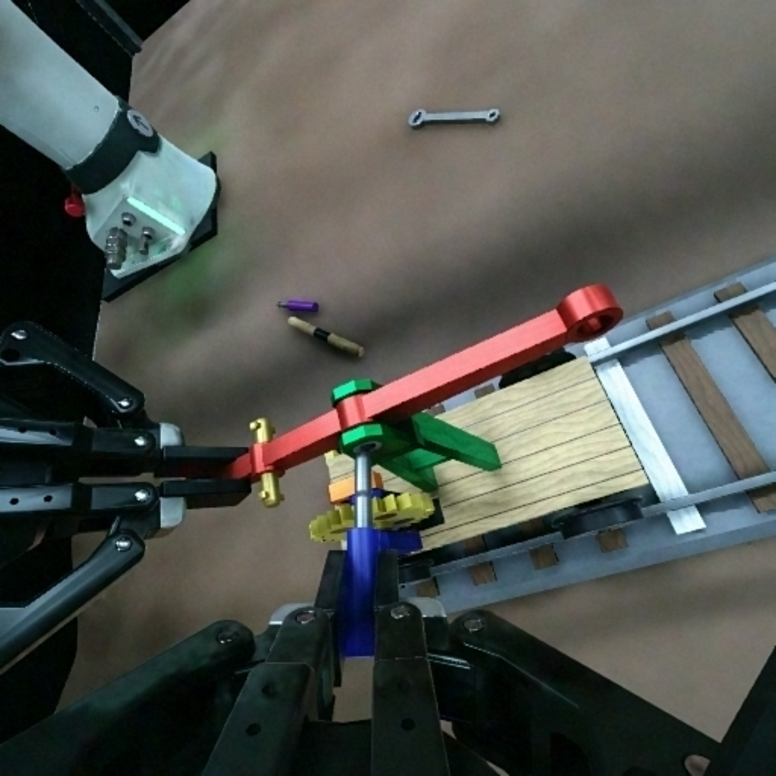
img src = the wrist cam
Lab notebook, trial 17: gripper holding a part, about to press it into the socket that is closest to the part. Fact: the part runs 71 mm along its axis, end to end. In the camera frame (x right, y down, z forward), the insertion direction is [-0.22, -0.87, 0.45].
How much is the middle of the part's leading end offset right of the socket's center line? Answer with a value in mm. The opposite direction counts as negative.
-2
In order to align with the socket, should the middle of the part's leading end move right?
yes
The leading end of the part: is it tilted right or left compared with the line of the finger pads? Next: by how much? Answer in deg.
0°
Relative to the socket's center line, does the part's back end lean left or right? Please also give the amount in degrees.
left, 11°
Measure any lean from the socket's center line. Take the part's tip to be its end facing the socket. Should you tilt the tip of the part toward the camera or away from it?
toward
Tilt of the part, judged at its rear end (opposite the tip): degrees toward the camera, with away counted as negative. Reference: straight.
5°
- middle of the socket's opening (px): (367, 447)
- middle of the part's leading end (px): (362, 453)
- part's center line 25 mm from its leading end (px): (363, 514)
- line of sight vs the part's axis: 66°
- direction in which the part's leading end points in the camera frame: [-0.04, -0.85, 0.53]
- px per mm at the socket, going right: 2.5
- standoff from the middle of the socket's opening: 1 mm
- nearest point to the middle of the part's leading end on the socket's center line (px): (368, 450)
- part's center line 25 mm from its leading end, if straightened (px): (375, 513)
